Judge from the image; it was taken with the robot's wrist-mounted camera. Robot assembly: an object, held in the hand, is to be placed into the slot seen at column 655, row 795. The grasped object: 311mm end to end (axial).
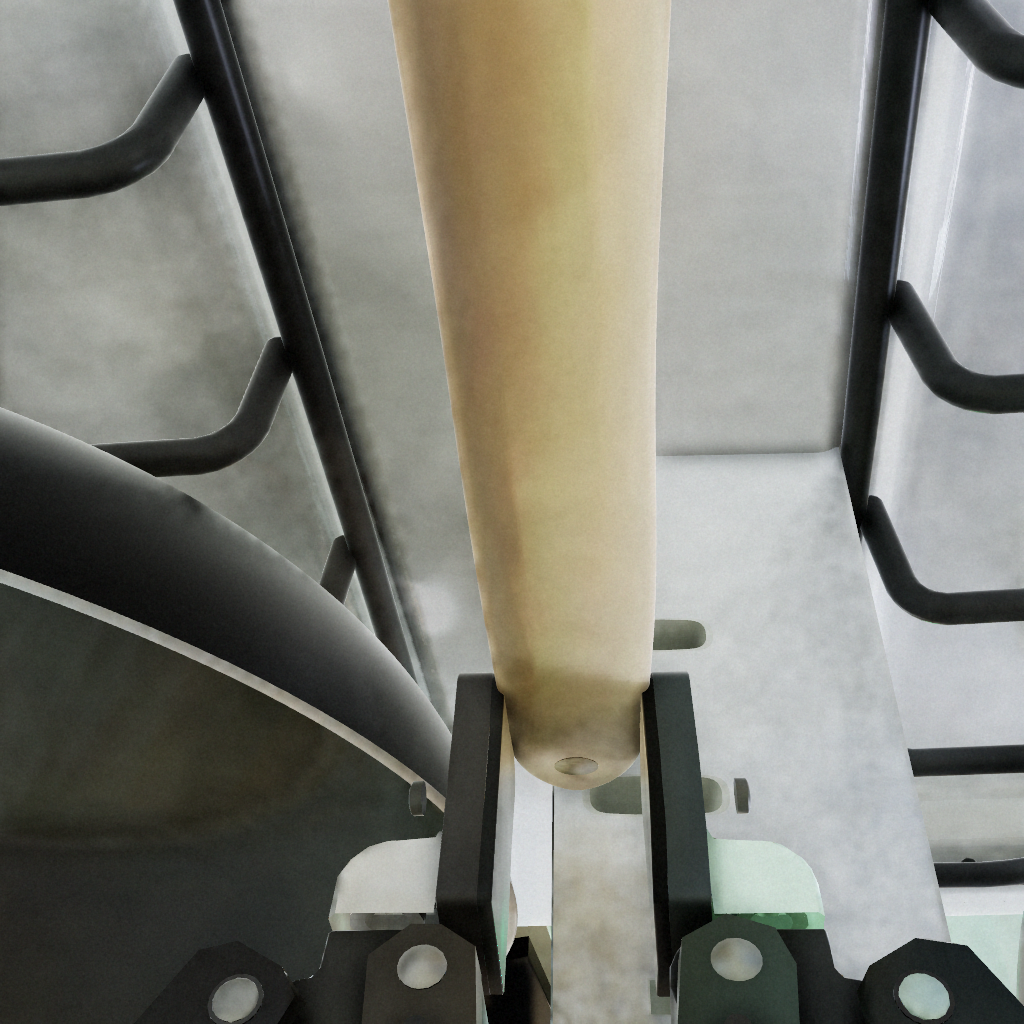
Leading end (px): x=578, y=773
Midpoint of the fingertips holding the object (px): x=574, y=714
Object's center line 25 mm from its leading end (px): x=571, y=701
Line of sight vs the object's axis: 23°
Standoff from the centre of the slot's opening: 12.1 mm
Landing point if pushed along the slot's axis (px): x=579, y=813

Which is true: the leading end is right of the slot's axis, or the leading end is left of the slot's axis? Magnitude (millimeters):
12.3 mm left

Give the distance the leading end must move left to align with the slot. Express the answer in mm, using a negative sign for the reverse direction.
-12.3

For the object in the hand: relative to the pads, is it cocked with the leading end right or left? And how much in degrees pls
0°

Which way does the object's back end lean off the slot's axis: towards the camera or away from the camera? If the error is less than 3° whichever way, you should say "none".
Towards

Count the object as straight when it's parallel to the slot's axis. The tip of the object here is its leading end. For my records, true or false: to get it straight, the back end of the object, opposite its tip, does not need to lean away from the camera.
False

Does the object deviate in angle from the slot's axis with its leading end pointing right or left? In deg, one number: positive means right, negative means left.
1

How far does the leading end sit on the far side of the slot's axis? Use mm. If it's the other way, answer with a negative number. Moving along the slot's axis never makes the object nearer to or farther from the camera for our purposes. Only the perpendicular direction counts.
-3.7
